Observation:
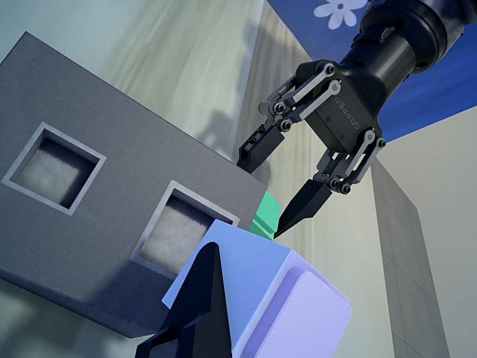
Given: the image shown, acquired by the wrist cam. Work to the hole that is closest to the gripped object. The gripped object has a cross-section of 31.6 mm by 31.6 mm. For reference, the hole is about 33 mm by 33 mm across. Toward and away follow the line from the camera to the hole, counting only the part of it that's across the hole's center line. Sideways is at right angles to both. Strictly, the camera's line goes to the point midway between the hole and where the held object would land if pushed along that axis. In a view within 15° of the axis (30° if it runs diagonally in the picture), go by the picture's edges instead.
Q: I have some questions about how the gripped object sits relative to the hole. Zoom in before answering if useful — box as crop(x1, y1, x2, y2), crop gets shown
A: crop(60, 78, 340, 358)
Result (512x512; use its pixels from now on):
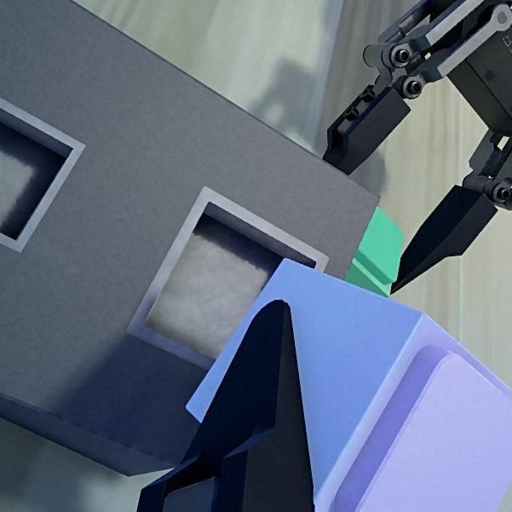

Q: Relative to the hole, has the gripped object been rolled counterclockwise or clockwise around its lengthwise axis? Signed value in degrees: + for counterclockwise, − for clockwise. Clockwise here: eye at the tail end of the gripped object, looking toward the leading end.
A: -6

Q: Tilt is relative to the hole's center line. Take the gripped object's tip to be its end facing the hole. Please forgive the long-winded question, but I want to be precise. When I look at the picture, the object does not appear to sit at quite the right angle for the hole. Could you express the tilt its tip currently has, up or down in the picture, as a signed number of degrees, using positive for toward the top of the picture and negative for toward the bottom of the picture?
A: +7°

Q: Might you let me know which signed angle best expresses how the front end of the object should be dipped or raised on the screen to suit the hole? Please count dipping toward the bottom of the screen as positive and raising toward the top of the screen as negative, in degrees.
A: +7°

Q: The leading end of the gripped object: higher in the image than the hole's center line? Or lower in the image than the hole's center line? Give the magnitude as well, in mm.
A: Lower, 11.6 mm

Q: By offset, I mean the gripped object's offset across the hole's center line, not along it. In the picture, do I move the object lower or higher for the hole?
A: Move it higher in the picture.

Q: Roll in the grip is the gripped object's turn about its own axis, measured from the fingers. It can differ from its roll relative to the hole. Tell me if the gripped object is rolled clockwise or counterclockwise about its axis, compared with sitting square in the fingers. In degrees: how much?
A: 0°

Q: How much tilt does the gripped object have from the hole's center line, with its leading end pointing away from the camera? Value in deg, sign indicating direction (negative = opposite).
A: -12

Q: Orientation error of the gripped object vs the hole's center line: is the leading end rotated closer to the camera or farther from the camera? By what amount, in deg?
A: Closer, 12°
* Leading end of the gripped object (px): (293, 368)
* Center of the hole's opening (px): (235, 292)
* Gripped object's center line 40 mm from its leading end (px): (439, 462)
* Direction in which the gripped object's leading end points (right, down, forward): [-0.56, -0.11, 0.82]
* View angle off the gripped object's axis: 38°
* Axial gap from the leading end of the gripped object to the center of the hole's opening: 37.6 mm
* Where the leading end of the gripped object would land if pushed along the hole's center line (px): (231, 342)
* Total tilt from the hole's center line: 14°
